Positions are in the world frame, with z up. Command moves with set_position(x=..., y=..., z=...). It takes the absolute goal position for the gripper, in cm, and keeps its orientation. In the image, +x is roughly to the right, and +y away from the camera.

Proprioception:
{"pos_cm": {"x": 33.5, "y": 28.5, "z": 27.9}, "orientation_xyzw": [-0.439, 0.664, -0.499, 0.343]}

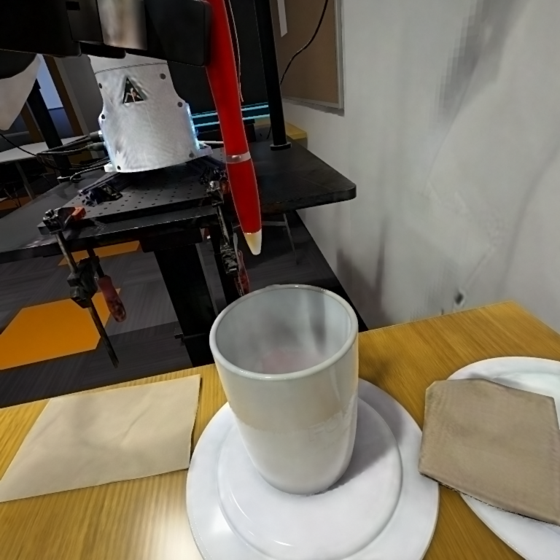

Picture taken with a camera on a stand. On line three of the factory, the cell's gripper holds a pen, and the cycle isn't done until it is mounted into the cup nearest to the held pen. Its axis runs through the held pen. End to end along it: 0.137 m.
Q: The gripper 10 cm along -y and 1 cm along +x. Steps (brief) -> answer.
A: Now at {"x": 33.5, "y": 28.5, "z": 27.9}
Move by {"x": 1.0, "y": -10.0, "z": 0.0}
x: 33.5 + 1.0 = 34.5
y: 28.5 - 10.0 = 18.5
z: 27.9 + 0.0 = 27.9
=> set_position(x=34.5, y=18.5, z=27.9)
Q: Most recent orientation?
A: [-0.439, 0.664, -0.499, 0.343]
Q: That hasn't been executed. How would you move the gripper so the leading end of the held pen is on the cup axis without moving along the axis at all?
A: set_position(x=34.4, y=27.7, z=27.9)
